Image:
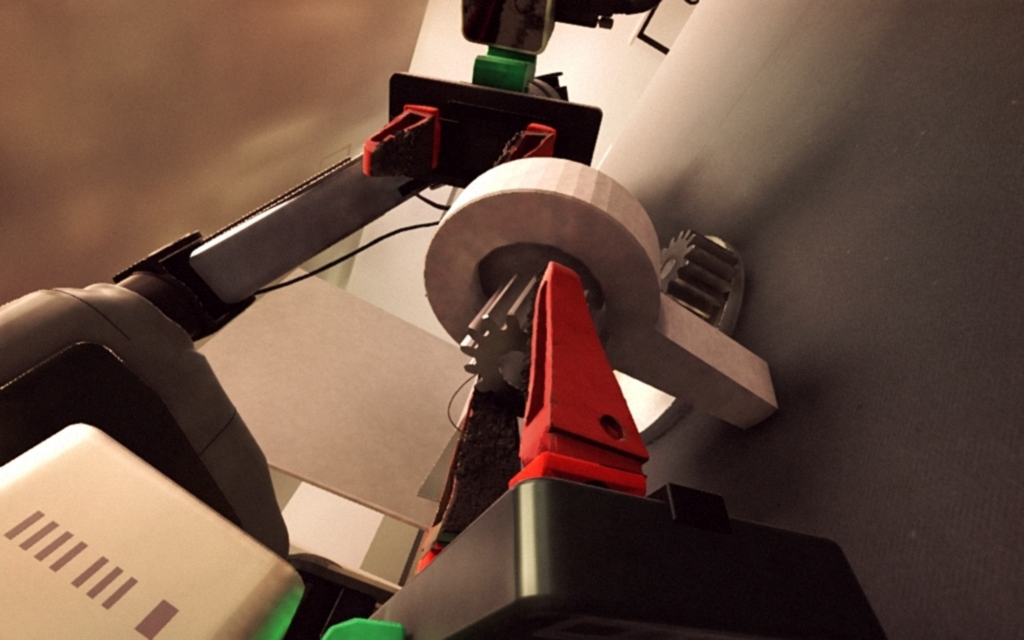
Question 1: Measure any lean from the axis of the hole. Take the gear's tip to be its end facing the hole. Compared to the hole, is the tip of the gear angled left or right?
Right.

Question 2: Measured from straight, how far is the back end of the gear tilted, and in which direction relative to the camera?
2.4°, toward the camera

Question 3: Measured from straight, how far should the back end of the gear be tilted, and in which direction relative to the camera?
2.4°, away from the camera

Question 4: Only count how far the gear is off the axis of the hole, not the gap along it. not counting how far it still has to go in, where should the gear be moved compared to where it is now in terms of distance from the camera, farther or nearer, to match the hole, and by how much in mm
nearer, 4.4 mm

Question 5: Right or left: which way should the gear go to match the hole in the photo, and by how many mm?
Left, 6.9 mm

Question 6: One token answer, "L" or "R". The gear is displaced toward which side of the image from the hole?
R

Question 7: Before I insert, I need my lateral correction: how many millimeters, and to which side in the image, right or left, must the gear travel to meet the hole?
6.9 mm, left
